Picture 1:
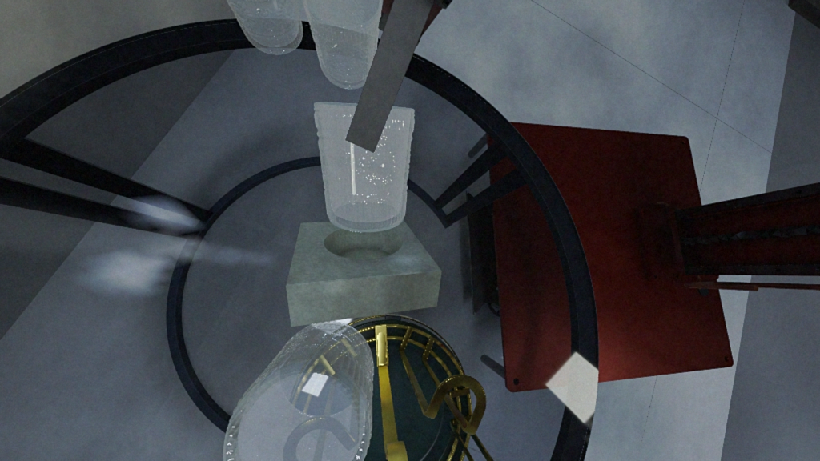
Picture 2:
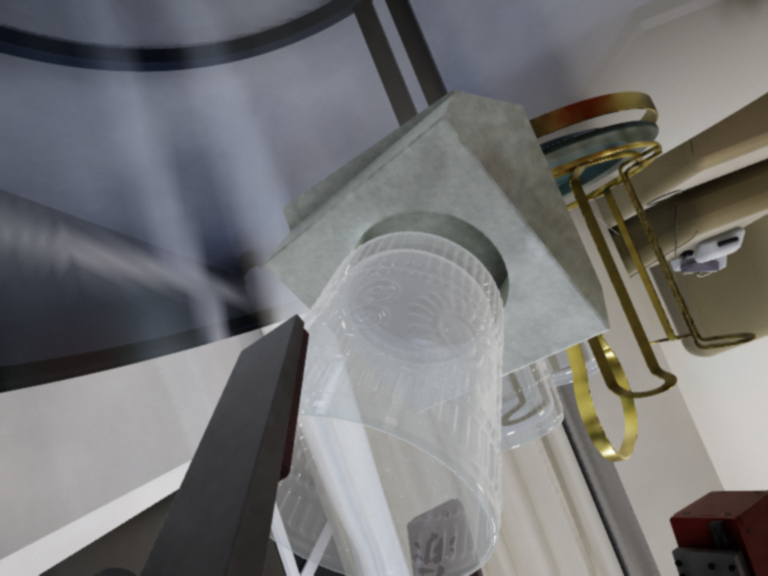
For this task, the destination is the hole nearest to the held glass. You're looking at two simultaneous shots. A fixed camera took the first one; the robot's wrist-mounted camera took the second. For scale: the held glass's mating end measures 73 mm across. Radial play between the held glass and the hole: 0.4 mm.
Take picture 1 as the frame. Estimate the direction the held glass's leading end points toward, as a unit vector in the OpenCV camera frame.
[-0.06, 0.92, 0.39]
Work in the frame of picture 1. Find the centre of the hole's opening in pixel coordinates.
(364, 240)
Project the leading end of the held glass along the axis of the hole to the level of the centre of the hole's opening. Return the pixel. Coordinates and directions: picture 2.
(425, 275)
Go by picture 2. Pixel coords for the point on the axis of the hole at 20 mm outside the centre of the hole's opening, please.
(418, 309)
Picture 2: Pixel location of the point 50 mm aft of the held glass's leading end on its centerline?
(389, 387)
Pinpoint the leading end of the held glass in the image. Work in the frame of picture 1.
(367, 218)
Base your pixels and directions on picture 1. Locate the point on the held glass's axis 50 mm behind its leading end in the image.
(366, 164)
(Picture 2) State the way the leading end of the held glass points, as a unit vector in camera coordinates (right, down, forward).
[0.24, -0.56, 0.79]
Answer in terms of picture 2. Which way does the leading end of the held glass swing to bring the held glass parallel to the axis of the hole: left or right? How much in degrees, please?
Left, 0.1 deg
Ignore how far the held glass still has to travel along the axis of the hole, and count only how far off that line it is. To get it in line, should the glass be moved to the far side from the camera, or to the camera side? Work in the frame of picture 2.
To the far side from the camera, 5 mm.
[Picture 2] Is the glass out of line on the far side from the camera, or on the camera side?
On the camera side, 5 mm.
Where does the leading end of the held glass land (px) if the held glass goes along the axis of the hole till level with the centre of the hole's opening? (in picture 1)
(366, 238)
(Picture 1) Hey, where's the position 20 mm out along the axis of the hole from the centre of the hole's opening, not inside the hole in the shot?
(364, 221)
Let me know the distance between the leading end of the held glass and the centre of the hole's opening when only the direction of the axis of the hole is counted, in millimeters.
21 mm
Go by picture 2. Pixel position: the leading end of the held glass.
(417, 301)
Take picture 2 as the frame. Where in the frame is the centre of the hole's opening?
(426, 284)
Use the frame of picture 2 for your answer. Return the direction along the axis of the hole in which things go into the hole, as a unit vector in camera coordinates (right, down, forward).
[0.24, -0.55, 0.80]
